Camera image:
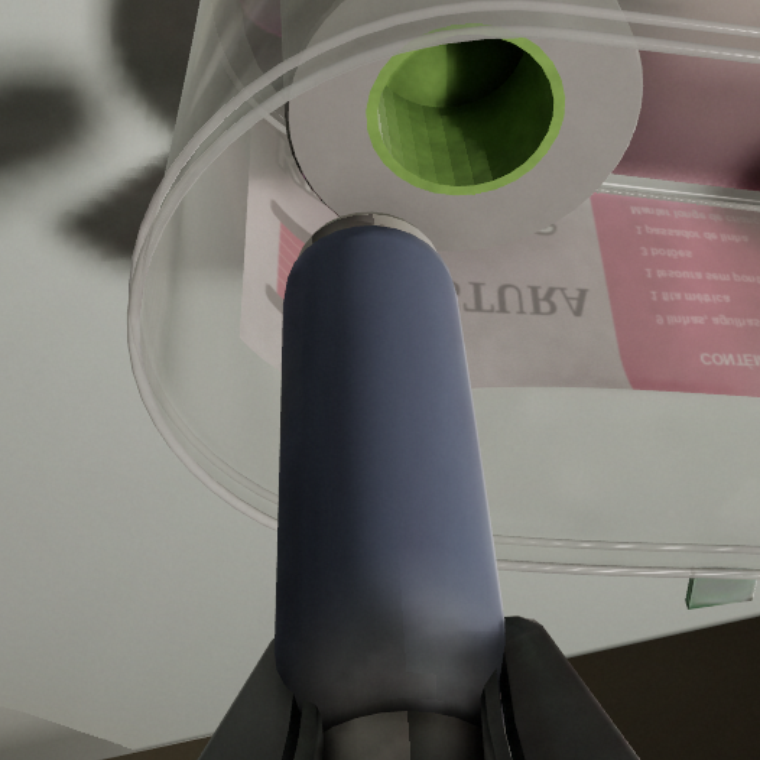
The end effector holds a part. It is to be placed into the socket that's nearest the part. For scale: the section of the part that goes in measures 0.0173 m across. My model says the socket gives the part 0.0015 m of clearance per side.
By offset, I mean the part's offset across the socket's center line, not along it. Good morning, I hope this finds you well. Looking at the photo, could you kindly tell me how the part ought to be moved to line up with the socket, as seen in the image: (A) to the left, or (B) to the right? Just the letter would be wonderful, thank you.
B
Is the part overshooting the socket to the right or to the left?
left
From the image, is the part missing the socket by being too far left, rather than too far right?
Yes
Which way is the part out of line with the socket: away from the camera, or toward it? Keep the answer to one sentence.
It is out of line away from the camera.
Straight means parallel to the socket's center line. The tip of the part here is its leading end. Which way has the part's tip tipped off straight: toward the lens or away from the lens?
Away from the lens, by 3°.
